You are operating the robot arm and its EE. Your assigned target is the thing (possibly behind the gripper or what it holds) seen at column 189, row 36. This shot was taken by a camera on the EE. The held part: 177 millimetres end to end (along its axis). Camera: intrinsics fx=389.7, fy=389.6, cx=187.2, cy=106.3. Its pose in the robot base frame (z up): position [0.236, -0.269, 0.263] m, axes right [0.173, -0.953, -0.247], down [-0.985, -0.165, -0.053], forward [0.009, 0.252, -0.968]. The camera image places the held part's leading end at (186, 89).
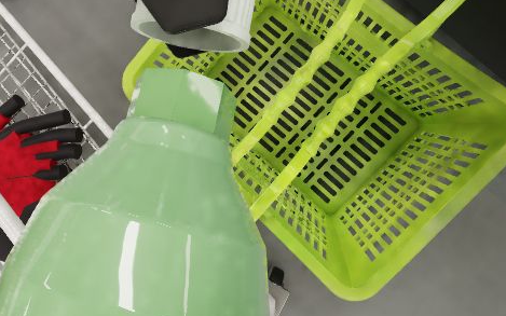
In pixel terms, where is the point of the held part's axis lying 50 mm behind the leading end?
(137, 294)
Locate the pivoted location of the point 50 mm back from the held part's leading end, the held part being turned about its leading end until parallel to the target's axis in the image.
(152, 279)
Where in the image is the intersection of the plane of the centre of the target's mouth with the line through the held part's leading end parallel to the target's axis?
(196, 35)
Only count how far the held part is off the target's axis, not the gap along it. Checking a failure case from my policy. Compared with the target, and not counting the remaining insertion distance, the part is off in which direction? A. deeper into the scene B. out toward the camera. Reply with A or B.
B
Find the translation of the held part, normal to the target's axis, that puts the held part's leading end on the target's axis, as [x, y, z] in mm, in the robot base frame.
[0.0, 2.4, -2.5]
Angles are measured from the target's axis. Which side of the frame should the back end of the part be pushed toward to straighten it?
Right
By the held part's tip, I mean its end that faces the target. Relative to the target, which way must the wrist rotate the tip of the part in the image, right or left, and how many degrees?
Left, 3 degrees
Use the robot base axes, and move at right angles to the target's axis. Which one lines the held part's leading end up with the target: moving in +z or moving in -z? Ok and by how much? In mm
-z, 2.5 mm
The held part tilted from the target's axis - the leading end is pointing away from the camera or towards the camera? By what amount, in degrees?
Away, 16°
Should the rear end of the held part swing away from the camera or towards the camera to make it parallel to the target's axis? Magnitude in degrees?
Away, 16°
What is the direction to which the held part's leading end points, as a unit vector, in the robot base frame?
[0.96, 0.02, -0.29]
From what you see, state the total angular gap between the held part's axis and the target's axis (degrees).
16°
